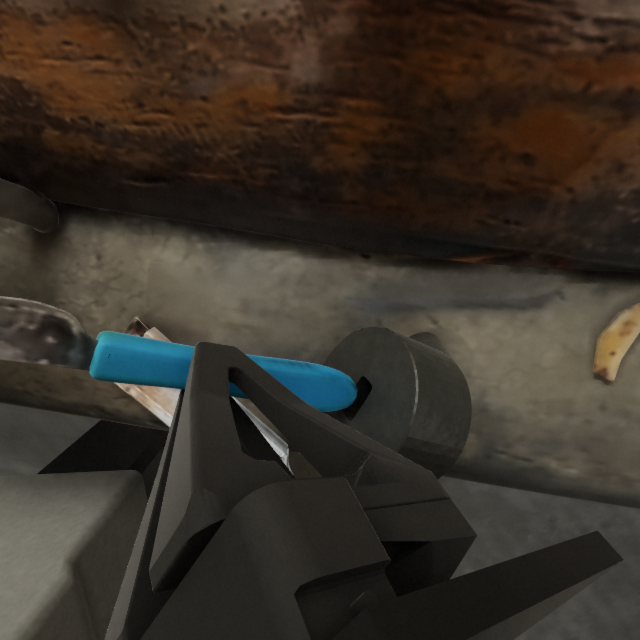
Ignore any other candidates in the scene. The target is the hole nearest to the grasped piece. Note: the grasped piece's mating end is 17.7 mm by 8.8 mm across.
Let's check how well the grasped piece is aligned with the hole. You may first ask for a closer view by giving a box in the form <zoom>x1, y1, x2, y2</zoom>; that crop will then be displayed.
<zoom>250, 350, 400, 500</zoom>
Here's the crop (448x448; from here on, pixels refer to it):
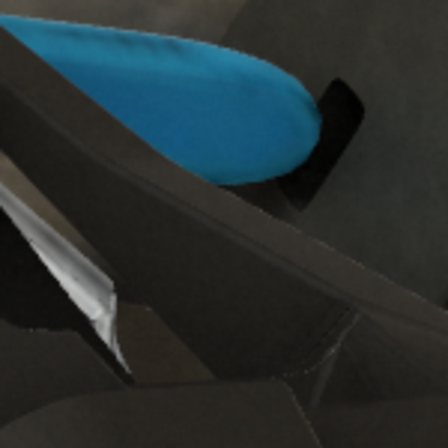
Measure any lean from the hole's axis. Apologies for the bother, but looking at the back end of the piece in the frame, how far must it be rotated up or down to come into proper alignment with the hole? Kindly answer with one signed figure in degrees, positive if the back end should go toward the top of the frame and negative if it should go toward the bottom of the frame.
+6°
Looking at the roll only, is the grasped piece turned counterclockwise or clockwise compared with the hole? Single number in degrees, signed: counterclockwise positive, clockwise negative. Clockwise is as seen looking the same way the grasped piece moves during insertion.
1
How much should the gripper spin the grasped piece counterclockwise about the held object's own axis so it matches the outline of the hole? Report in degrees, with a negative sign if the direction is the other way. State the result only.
-1
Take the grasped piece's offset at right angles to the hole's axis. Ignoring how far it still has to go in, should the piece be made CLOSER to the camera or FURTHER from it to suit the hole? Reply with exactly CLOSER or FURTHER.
CLOSER
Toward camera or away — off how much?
1.7 mm away from the camera.
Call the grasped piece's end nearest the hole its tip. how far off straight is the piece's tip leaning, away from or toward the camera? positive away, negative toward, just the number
+2°
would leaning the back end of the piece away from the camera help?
yes
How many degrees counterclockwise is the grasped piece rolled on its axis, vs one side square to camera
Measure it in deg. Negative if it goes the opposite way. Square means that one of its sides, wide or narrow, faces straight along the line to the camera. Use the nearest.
-30
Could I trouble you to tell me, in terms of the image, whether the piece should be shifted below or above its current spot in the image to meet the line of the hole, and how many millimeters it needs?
Below, 1.4 mm
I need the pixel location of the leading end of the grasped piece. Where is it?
(304, 129)
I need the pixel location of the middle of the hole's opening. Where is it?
(319, 144)
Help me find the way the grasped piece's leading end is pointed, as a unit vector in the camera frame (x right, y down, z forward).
[0.78, 0.21, 0.60]
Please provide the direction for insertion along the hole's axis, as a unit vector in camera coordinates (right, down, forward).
[0.77, 0.31, 0.56]
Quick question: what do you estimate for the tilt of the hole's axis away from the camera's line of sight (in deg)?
49°
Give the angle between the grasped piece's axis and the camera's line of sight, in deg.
48°
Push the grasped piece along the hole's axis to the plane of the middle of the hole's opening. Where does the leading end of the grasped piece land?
(314, 132)
